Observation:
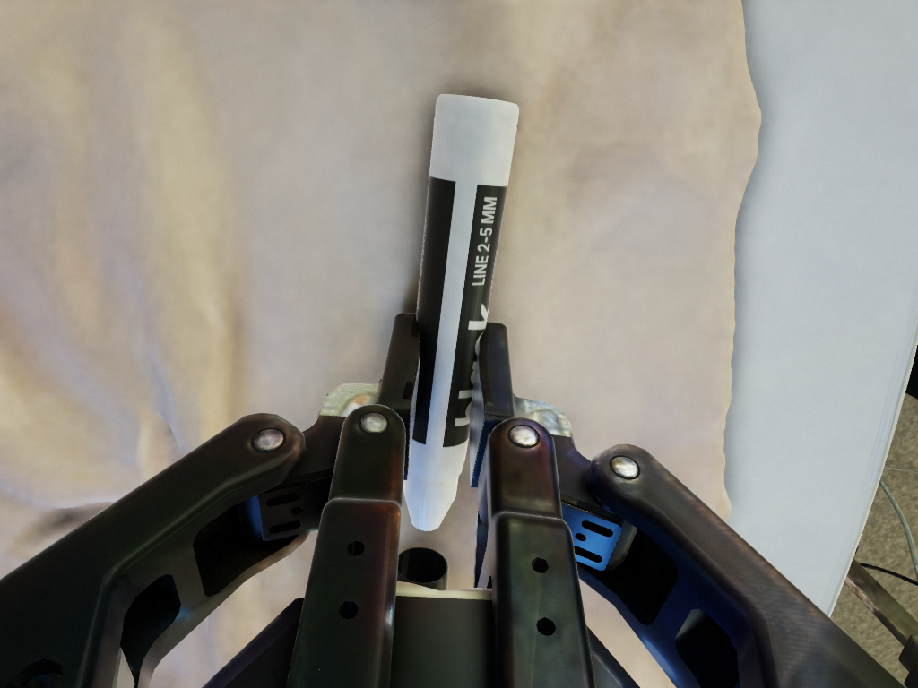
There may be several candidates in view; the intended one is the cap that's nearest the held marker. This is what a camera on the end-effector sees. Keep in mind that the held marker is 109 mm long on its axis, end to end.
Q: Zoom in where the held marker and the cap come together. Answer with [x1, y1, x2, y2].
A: [310, 380, 570, 640]
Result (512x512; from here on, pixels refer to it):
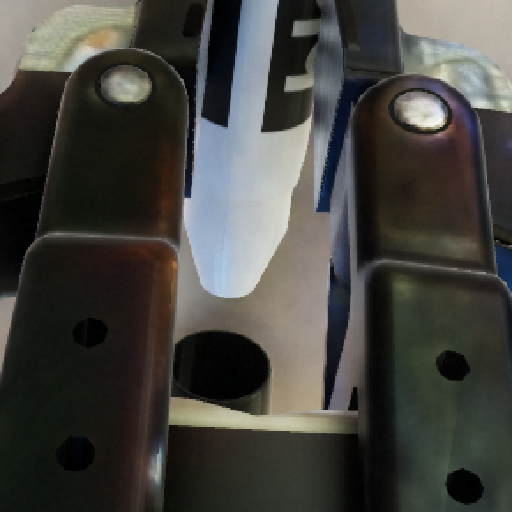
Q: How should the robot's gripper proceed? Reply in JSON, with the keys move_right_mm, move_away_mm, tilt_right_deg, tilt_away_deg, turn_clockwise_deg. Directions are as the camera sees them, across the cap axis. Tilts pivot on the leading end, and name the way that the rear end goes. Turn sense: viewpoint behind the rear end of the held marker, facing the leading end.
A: {"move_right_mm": 0.2, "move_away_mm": 1.5, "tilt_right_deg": 0, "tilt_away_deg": 1, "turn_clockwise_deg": 0}
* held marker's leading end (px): [227, 279]
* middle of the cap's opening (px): [219, 364]
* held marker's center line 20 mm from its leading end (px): [243, 156]
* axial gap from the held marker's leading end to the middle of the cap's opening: 15.9 mm
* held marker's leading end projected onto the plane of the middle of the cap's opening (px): [217, 371]
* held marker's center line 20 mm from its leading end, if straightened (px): [242, 155]
